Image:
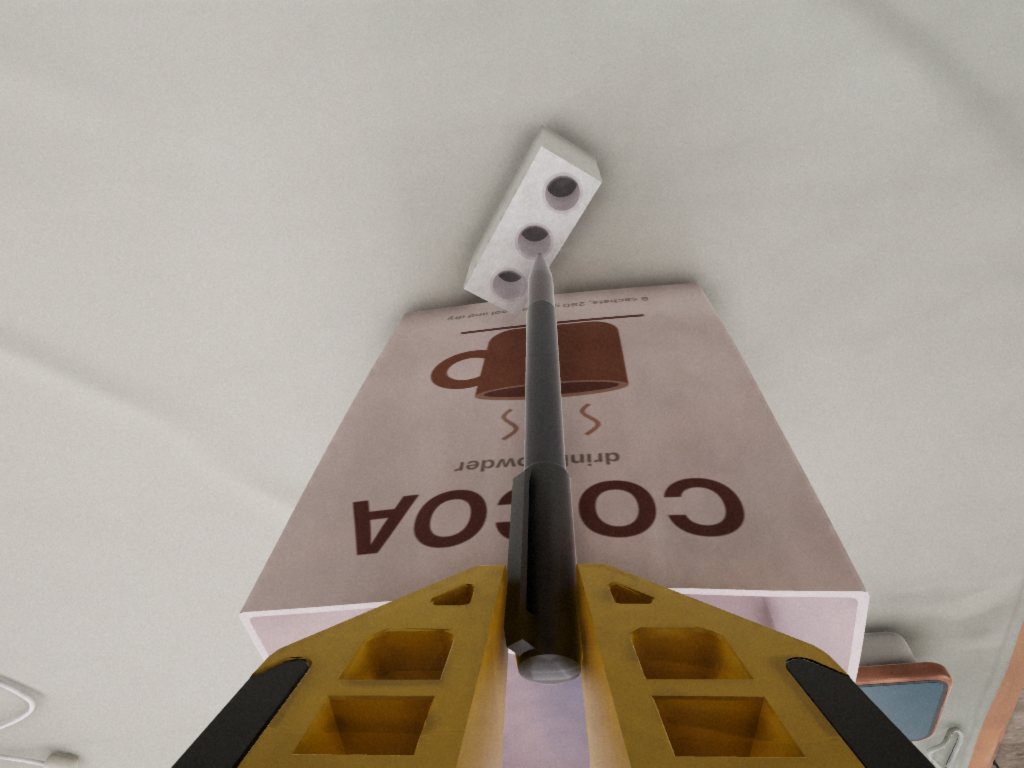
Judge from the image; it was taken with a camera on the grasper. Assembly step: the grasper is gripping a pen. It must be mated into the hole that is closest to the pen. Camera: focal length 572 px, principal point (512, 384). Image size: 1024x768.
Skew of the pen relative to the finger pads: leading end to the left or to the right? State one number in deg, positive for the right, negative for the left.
0
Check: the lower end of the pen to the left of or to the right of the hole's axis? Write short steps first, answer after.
Leading end at (539, 252), hole at (534, 241)
Gap along the axis ≈ 4.5 mm
Pushed straight in, it lands at (540, 248)
Its miss has a component of 6.1 px to the right
Scale that way ≈ 2.77 px/mm
Offset = 6.1 / 2.77 = 2.2 mm
So: Right
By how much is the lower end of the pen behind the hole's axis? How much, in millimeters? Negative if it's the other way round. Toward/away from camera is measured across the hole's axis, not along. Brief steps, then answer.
Leading end at (539, 252), hole at (534, 241)
Gap along the axis ≈ 4.5 mm
Pushed straight in, it lands at (540, 248)
Its miss has a component of 6.5 px away from the viewer
Scale that way ≈ 2.68 px/mm
Offset = 6.5 / 2.68 = 2.4 mm
So: 2.4
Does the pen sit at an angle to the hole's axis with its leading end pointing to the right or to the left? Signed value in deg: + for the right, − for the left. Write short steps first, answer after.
Leading end at (539, 252)
50 mm back along its center line: (541, 327)
If it were straight, that would be at (538, 317)
The difference has a component of 3.1 px to the right
At about 3.52 px/mm, that's 3.1 / 3.52 = 0.9 mm
Its tail end leans asin(0.9 / 50) = 1° that way, so its leading end points to the left
So: -1
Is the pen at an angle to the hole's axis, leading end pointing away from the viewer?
No
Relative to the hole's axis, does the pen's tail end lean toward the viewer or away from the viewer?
Away
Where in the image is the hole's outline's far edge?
(533, 257)
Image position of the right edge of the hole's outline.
(550, 242)
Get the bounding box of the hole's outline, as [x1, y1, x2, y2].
[517, 225, 550, 257]
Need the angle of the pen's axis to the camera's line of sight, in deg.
25
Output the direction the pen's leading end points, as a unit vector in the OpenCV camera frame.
[0.03, -0.61, 0.79]
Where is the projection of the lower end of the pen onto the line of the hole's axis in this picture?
(533, 245)
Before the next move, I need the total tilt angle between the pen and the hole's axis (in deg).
4
